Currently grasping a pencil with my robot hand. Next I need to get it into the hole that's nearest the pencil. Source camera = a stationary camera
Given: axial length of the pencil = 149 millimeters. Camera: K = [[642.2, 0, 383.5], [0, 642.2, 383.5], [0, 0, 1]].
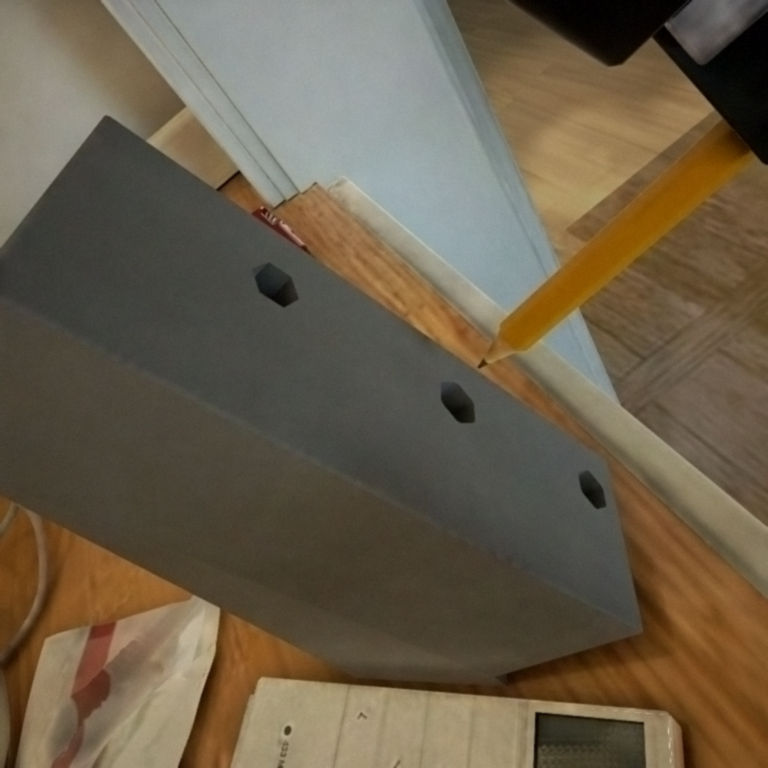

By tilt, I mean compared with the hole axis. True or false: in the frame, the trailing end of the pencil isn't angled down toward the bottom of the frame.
True
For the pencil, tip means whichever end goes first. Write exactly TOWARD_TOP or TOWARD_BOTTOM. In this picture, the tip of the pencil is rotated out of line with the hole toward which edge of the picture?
TOWARD_BOTTOM
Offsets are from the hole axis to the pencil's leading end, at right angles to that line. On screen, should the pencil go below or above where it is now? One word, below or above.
below
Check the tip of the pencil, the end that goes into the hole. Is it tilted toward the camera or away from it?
Away from it
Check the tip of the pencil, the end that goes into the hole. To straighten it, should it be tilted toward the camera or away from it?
Toward the camera
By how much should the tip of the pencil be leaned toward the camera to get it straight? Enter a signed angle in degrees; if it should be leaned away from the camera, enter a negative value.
6°
